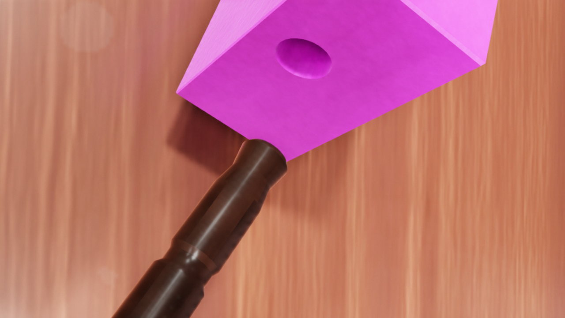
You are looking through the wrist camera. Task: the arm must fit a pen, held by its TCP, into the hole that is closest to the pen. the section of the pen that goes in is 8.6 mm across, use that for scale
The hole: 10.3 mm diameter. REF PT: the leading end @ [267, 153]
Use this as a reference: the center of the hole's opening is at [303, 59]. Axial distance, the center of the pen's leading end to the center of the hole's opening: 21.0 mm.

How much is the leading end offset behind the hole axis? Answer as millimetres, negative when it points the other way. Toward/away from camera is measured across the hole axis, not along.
-1.8
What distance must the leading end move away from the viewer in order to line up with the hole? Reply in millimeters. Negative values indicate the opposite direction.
1.8
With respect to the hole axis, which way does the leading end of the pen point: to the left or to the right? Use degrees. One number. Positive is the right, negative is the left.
13
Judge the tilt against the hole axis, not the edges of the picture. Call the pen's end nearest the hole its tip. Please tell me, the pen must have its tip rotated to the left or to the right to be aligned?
To the left.
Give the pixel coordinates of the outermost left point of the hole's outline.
[275, 48]
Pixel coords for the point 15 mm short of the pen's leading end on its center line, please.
[214, 229]
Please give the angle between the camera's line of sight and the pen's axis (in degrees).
63 deg
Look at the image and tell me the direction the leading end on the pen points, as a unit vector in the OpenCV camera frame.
[0.50, -0.73, 0.46]
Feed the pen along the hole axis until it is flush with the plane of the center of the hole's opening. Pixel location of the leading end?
[305, 53]
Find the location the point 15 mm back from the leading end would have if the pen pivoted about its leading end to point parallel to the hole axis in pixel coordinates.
[235, 239]
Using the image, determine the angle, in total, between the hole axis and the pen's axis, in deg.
13 deg
